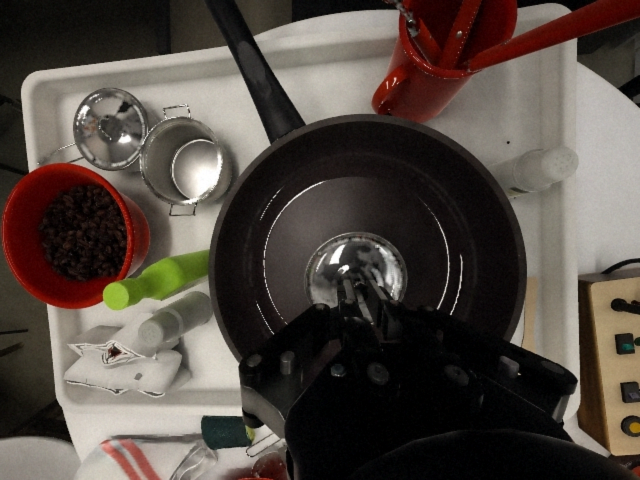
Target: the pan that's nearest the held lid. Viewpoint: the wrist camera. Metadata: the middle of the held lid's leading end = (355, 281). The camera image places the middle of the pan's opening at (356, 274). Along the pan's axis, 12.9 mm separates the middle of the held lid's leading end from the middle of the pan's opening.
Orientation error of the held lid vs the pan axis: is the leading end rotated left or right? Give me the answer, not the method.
left

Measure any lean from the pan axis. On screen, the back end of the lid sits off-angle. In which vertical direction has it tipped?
Down

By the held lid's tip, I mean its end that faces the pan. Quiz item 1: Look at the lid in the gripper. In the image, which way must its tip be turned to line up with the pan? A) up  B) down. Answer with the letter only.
B

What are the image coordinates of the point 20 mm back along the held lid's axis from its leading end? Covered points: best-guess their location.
(359, 291)

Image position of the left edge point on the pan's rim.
(212, 272)

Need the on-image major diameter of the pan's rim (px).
305 px

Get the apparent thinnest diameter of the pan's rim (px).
298 px

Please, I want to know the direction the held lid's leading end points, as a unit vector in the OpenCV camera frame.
[0.01, -0.20, 0.98]

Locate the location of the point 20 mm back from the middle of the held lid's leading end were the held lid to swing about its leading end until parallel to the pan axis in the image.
(357, 287)

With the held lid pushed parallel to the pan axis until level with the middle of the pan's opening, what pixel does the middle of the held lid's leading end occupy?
(353, 278)

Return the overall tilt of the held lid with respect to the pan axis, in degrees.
10°
